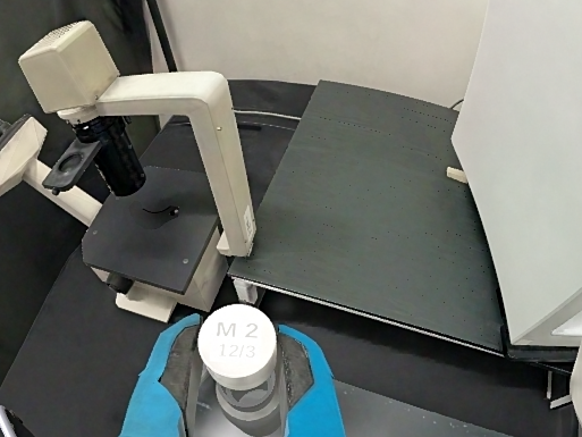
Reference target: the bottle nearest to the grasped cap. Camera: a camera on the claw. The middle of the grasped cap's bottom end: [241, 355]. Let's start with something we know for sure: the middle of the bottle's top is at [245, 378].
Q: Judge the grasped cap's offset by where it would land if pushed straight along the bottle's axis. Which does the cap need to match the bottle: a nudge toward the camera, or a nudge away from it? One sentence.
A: It needs a nudge toward the camera.

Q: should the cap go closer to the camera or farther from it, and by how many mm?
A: closer to the camera, 11.3 mm
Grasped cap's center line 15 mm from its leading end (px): [238, 346]

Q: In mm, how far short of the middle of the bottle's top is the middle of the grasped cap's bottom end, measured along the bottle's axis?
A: Unclear when looking along the axis: roughly 4 to 25 mm. A side view would help.
